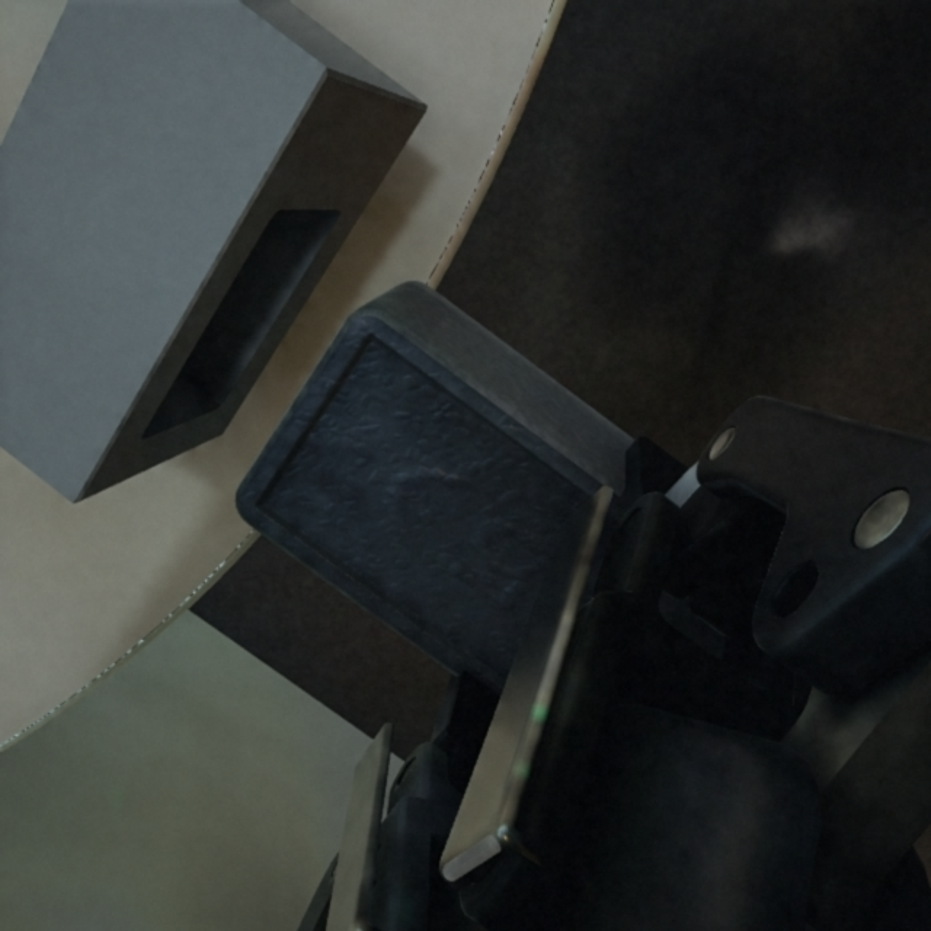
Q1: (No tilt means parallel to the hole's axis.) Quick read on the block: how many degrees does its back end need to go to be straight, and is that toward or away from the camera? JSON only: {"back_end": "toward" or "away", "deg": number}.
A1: {"back_end": "toward", "deg": 4}

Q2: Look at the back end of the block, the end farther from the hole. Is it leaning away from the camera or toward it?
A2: Away

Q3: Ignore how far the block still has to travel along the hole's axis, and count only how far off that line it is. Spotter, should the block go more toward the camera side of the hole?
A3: No
